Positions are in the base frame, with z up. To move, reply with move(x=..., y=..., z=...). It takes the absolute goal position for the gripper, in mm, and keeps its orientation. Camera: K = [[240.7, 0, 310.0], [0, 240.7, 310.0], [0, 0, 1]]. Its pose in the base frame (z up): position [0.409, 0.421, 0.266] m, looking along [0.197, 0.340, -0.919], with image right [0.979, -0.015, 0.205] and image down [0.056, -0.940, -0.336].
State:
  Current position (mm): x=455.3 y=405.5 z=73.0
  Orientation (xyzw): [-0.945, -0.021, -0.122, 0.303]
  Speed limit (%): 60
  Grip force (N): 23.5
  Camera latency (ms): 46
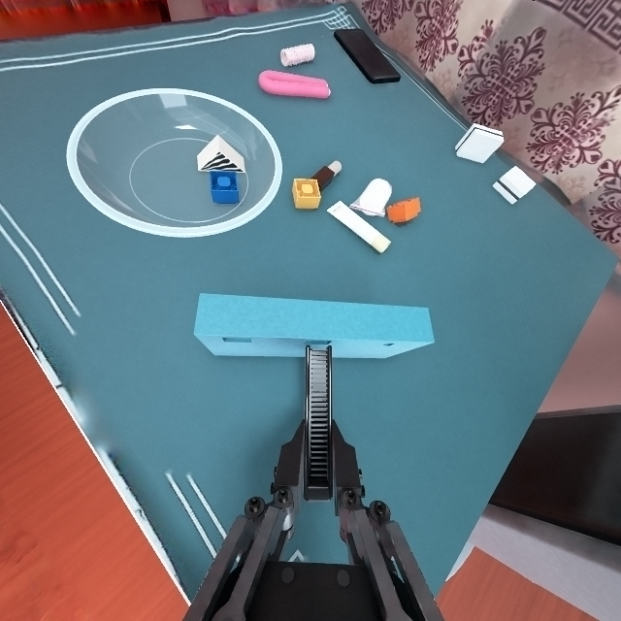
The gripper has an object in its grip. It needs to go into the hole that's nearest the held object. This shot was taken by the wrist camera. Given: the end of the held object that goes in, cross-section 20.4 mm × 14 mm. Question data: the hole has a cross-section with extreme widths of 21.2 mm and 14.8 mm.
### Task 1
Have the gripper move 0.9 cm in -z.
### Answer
move(x=455.3, y=405.5, z=64.0)
